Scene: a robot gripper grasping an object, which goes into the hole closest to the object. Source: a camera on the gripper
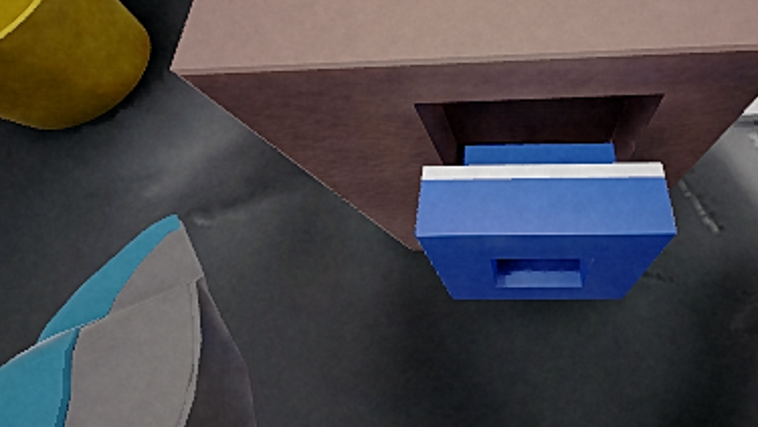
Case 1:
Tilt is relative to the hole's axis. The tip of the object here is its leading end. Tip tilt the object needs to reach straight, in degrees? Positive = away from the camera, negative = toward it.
-9°
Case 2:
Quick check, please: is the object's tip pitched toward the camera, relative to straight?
No
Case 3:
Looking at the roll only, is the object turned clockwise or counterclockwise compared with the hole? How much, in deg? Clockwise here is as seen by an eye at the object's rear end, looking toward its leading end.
1° clockwise
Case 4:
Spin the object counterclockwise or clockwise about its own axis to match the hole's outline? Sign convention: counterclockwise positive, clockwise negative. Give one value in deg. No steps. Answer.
+1
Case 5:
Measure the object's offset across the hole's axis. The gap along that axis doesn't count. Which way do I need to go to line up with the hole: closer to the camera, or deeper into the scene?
Closer to the camera.
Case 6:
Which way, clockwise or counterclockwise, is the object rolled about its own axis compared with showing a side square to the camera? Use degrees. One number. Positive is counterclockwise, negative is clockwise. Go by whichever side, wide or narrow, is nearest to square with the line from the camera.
-3
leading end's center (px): (536, 180)
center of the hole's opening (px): (535, 151)
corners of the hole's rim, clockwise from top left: (412, 103), (665, 93), (616, 183), (454, 187)
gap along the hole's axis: 4.3 mm
